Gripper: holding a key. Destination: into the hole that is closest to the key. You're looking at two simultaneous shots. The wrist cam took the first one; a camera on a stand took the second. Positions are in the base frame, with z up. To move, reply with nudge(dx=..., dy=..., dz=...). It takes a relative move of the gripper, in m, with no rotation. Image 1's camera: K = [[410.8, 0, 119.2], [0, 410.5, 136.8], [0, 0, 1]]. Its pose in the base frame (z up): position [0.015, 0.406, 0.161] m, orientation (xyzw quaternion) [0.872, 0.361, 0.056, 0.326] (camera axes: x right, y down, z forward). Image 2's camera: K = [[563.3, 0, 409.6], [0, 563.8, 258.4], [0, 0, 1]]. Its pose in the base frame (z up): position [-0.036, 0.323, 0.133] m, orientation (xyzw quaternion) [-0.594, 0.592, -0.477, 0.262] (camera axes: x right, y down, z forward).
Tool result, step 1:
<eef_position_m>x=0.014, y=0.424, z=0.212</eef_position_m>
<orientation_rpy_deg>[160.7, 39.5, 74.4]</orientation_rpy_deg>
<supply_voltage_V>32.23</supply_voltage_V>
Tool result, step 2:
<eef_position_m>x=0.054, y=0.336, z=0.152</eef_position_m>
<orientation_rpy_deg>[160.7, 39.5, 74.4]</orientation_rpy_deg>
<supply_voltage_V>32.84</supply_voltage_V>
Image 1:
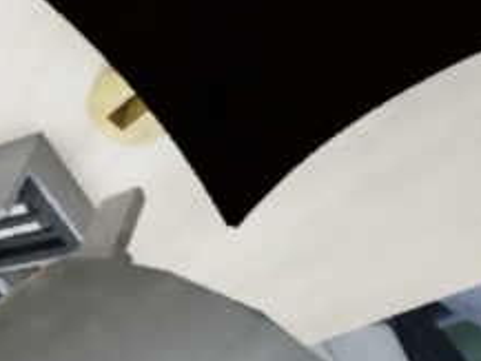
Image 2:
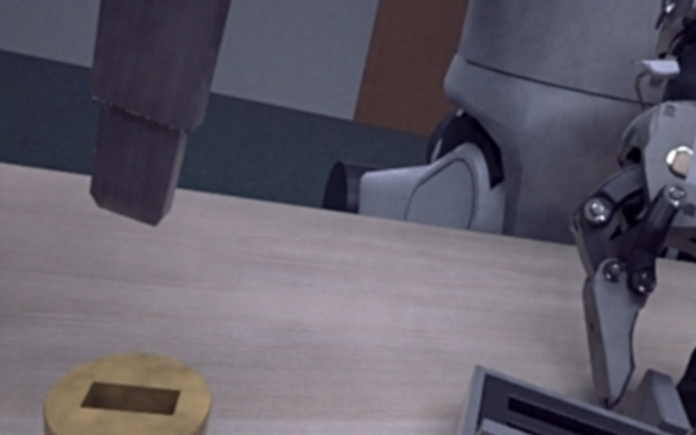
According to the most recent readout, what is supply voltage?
32.84 V
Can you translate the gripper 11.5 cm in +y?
nudge(dx=0.000, dy=0.115, dz=0.000)
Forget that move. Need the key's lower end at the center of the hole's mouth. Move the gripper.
nudge(dx=-0.002, dy=-0.003, dz=-0.038)
